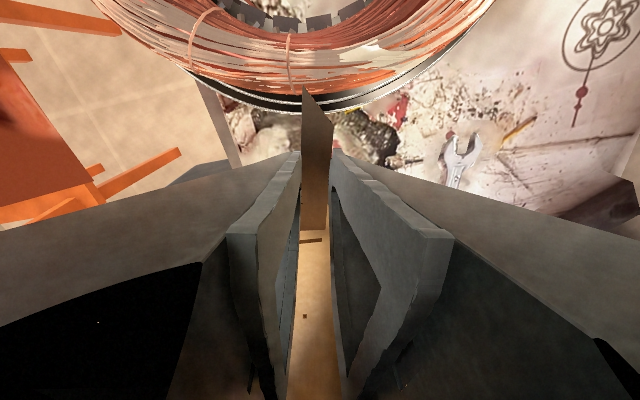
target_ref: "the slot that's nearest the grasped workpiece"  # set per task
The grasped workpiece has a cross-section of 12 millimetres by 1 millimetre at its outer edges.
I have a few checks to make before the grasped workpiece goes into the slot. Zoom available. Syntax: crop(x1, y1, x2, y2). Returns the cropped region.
crop(240, 150, 350, 260)
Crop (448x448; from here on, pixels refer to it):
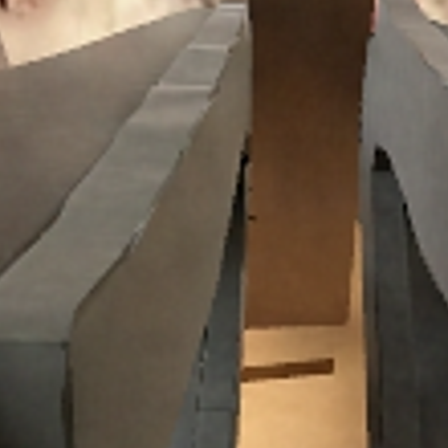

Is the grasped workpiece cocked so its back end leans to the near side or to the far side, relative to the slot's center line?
near side

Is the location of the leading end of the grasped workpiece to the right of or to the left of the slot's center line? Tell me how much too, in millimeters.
right, 3.5 mm

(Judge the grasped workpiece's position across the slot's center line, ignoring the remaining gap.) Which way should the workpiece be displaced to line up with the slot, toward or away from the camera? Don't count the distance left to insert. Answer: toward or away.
toward

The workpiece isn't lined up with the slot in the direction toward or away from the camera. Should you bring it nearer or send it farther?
Nearer

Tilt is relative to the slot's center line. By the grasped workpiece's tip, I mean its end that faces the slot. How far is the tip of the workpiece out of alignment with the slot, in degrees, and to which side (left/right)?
10 degrees, left

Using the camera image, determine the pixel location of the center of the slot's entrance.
(276, 371)

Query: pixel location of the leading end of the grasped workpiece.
(294, 323)

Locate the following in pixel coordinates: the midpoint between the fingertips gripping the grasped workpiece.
(307, 72)

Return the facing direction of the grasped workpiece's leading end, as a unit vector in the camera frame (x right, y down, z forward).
[-0.04, 0.66, 0.75]

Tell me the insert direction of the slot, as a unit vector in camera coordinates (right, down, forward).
[0.17, 0.70, 0.70]

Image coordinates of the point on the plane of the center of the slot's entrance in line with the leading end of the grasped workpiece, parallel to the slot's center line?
(300, 345)
